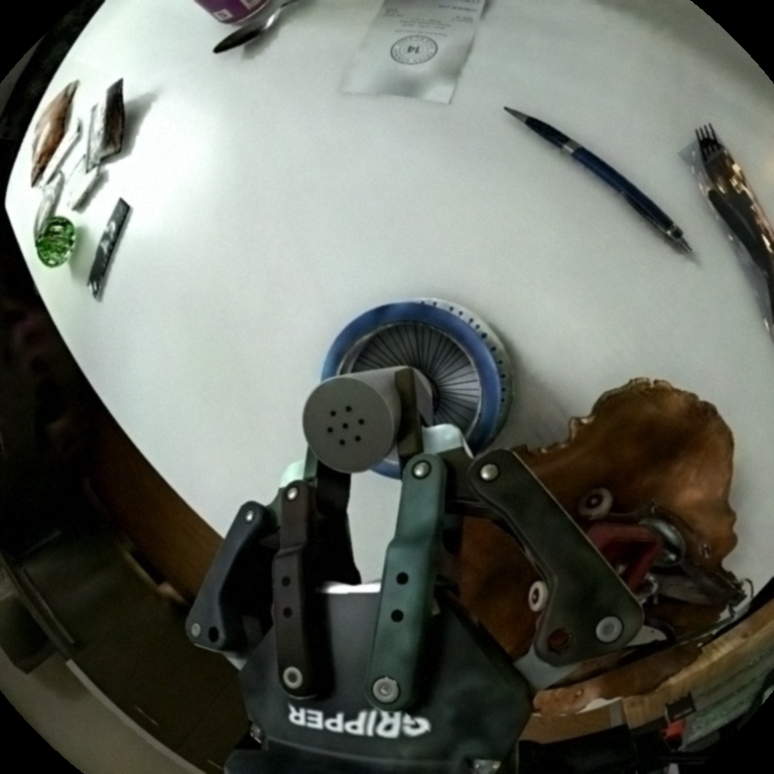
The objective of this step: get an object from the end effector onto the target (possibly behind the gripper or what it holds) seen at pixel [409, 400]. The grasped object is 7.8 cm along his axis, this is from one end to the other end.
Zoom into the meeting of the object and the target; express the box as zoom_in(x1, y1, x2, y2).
zoom_in(290, 310, 490, 510)
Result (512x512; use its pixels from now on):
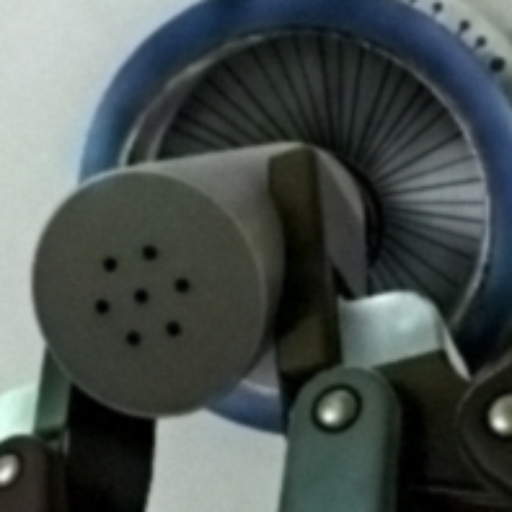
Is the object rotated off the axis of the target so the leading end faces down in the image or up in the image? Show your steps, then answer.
Leading end at [288, 218]
50 mm back along its center line: [213, 258]
If it were straight, that would be at [224, 291]
The difference has a component of 32.0 px up in the image
At about 6.33 px/mm, that's 32.0 / 6.33 = 5.1 mm
Its rear end leans asin(5.1 / 50) = 6° that way, so its leading end points down in the image
Final answer: Down
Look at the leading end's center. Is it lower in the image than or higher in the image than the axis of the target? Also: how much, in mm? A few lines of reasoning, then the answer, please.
Leading end at [288, 218], target at [304, 231]
Gap along the axis ≈ 7.1 mm
Pushed straight on, it lands at [295, 211]
Its miss has a component of 19.6 px up in the image
Scale that way ≈ 4.55 px/mm
Offset = 19.6 / 4.55 = 4.3 mm
Final answer: 4.3 mm higher
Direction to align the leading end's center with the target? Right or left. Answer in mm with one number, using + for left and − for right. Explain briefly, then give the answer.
Leading end at [288, 218], target at [304, 231]
Gap along the axis ≈ 7.1 mm
Pushed straight on, it lands at [295, 211]
Its miss has a component of 9.8 px left
Scale that way ≈ 4.61 px/mm
Offset = 9.8 / 4.61 = 2.1 mm
Final answer: -2.1
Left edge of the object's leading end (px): [215, 214]
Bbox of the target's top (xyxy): [237, 163, 373, 297]
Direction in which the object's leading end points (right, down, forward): [0.27, -0.10, 0.96]
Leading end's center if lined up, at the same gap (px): [298, 239]
